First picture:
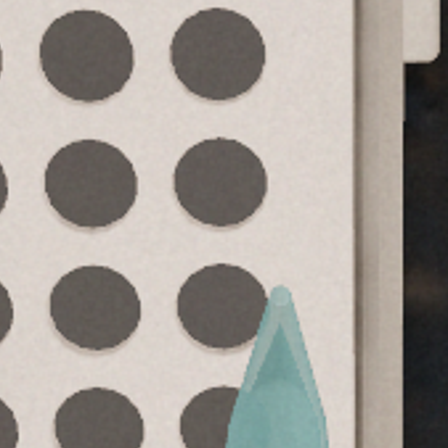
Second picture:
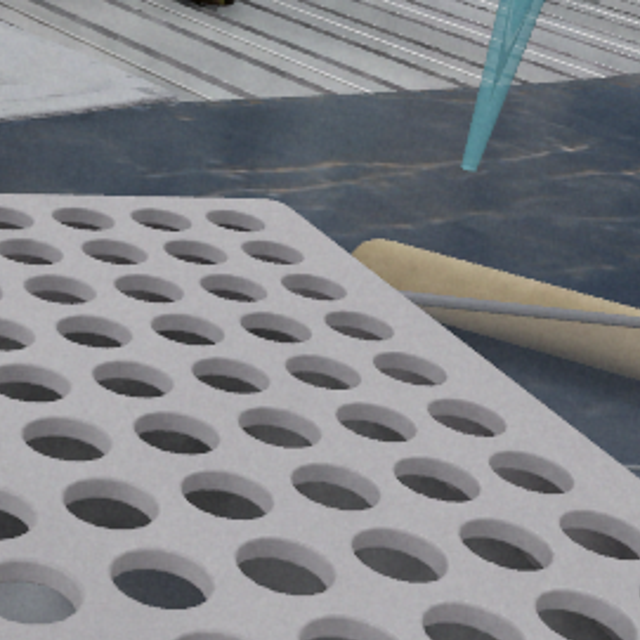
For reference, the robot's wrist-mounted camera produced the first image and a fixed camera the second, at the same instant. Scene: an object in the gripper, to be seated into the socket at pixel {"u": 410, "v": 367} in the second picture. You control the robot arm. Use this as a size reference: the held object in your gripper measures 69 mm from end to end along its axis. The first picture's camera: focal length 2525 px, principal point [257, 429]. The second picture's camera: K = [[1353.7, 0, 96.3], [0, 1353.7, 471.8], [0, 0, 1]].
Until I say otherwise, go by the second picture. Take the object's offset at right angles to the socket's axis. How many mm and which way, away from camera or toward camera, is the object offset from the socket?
8 mm away from the camera.

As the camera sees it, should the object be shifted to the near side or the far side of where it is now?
the near side

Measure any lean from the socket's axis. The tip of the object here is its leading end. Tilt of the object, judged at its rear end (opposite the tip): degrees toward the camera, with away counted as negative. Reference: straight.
2°

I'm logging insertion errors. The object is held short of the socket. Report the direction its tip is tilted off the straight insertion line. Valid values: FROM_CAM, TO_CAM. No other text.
FROM_CAM

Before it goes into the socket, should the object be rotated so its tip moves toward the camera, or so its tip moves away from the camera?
It should be rotated so its tip moves toward the camera.
